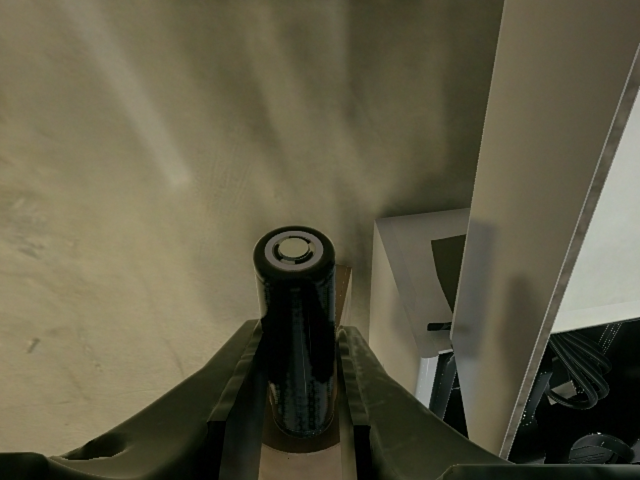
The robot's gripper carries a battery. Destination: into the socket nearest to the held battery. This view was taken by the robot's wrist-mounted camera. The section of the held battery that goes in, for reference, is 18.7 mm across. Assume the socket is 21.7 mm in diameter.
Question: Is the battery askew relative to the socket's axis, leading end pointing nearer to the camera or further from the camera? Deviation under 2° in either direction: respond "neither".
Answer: neither
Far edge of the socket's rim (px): (300, 361)
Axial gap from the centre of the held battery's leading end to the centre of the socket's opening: 2 mm
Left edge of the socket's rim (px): (268, 393)
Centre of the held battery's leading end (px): (303, 411)
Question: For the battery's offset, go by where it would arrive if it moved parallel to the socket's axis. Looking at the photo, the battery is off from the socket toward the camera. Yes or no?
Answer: Yes
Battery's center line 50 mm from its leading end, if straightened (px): (294, 300)
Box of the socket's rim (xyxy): [268, 361, 336, 421]
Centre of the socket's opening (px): (302, 389)
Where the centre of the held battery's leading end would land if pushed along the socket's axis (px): (303, 415)
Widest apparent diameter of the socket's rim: 68 px
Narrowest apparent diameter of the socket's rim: 60 px
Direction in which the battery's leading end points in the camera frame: [0.01, 0.76, 0.65]
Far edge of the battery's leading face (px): (301, 385)
